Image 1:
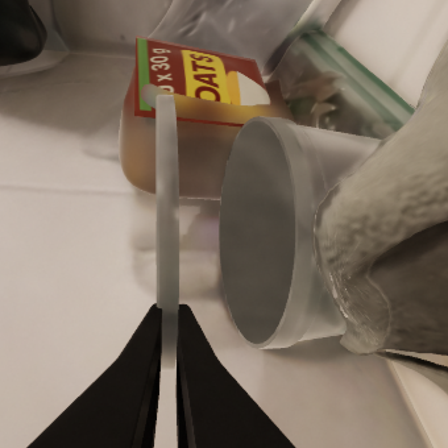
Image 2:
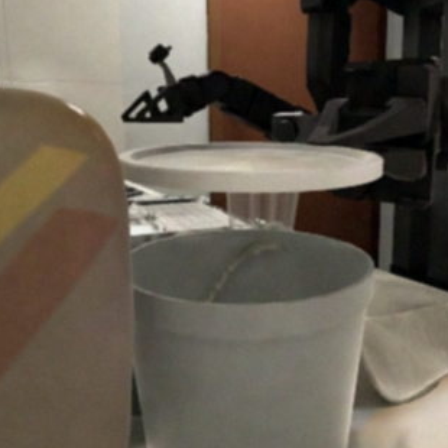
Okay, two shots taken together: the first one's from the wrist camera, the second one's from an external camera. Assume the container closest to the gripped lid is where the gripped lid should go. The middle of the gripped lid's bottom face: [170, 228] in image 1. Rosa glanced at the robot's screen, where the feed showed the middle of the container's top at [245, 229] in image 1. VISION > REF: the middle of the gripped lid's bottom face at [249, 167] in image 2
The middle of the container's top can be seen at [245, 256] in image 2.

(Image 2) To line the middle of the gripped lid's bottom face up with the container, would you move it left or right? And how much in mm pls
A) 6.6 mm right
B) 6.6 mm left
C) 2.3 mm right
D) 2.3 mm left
D

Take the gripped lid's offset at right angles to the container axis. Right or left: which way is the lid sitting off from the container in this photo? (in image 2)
right

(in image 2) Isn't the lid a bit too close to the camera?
No

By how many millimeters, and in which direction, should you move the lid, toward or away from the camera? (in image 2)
10.3 mm toward the camera

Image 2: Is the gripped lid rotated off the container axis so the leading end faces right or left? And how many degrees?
Left, 1 degree

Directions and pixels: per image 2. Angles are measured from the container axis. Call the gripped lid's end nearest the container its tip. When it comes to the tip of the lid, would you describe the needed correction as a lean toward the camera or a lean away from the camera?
Toward

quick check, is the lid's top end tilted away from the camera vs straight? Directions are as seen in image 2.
no
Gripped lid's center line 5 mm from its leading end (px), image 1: [159, 228]
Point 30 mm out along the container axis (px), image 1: [187, 228]
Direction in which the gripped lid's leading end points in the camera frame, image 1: [1.00, 0.00, 0.09]
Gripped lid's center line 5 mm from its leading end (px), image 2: [249, 156]
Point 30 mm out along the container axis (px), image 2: [244, 191]
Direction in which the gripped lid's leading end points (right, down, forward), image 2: [0.00, 0.98, 0.20]
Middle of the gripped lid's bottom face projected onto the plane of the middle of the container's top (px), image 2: [250, 250]
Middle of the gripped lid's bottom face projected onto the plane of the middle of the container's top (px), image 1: [252, 230]

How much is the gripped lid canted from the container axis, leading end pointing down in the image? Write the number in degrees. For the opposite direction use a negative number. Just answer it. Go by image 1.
-1

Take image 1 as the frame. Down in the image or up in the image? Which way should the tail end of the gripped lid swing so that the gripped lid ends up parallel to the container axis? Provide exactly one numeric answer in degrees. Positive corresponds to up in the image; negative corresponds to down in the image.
1
